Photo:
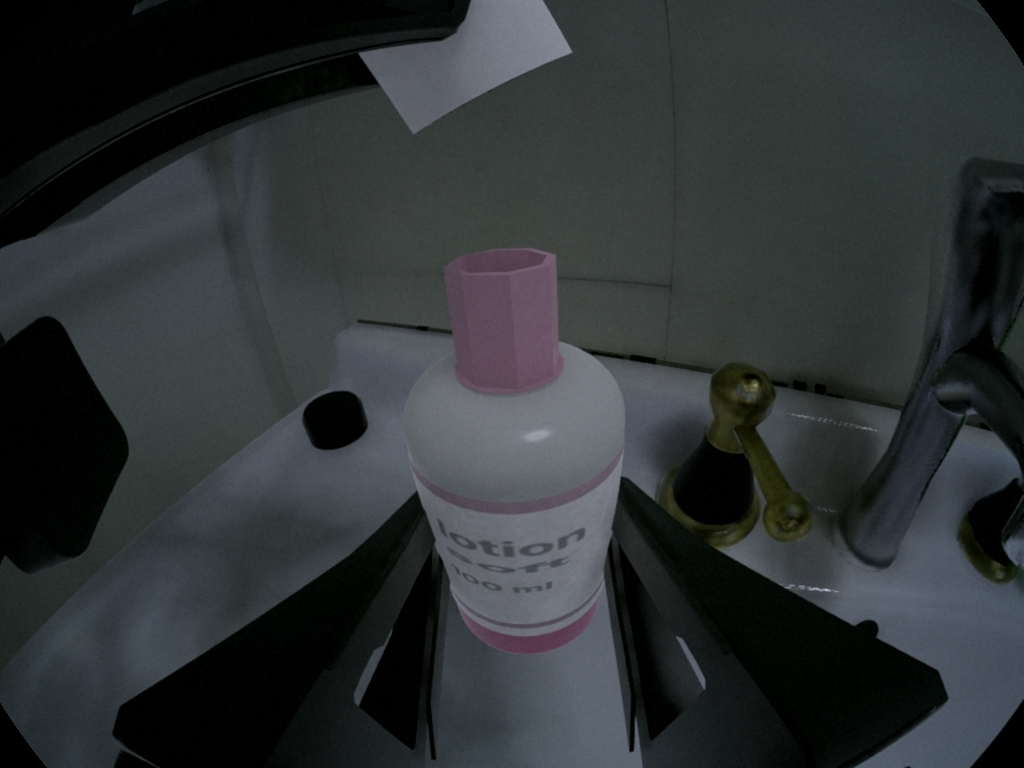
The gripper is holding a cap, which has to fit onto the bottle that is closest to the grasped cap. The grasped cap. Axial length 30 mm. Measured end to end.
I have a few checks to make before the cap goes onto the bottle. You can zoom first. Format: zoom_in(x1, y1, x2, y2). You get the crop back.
zoom_in(340, 0, 770, 430)
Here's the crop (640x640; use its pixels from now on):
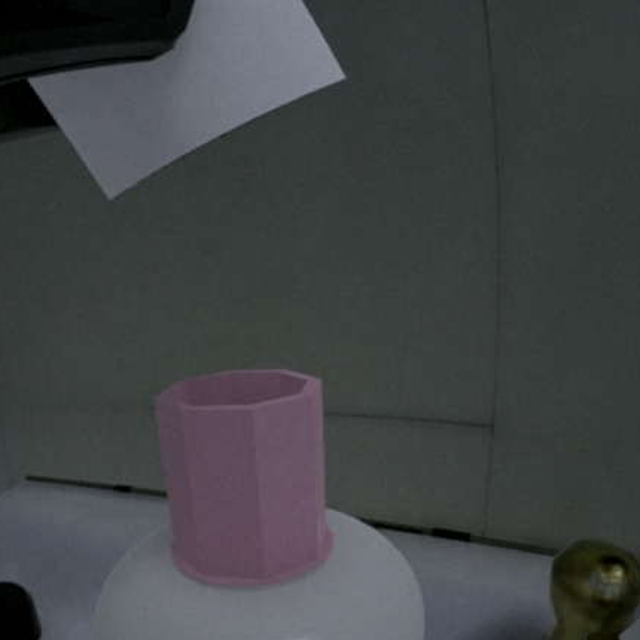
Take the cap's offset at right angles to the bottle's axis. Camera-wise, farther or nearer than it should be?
Nearer
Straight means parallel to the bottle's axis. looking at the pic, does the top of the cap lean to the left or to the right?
left
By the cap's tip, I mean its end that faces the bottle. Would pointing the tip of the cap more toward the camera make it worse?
No
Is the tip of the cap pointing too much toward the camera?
No
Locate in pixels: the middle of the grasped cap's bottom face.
(224, 134)
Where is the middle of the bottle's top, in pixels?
(237, 386)
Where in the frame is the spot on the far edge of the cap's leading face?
(217, 138)
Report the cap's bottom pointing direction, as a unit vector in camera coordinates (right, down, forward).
[0.47, 0.66, 0.58]
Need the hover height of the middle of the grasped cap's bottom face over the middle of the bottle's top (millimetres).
26.3
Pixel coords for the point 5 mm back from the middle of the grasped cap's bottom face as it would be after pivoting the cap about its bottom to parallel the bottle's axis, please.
(220, 83)
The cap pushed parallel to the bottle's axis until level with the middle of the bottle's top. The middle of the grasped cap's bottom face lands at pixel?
(248, 406)
